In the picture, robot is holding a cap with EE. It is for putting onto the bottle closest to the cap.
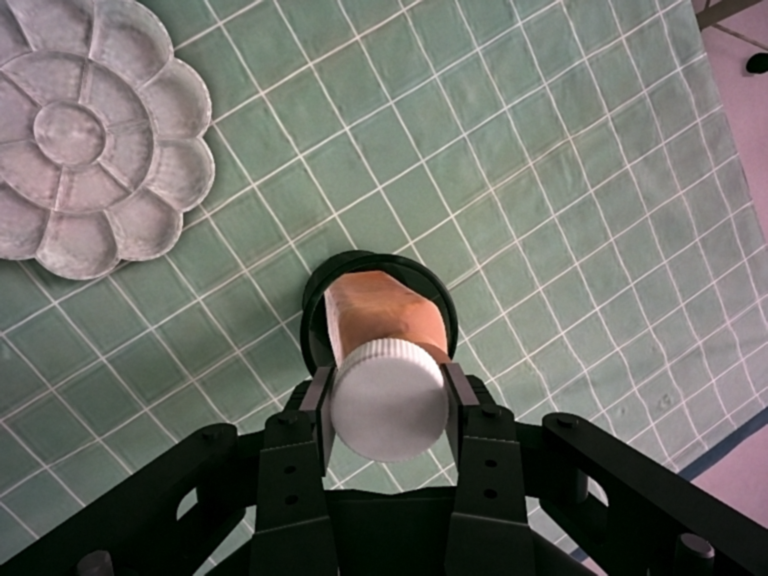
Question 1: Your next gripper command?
Tilt the cap's back end 12° right and 2° up in the image, pivoting on its leading end. Shift the cap 11.9 mm right and 1.3 mm down in the image. Then push it straight on.
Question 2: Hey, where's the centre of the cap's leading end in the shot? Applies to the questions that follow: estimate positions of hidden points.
(388,390)
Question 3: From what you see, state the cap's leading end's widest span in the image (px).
110
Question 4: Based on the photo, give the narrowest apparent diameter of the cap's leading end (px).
102
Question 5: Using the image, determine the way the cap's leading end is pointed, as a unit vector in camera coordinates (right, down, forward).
[0.00, -0.20, 0.98]
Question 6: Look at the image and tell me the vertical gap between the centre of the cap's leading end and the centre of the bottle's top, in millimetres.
6.0
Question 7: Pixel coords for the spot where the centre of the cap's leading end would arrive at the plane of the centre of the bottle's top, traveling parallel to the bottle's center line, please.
(385,383)
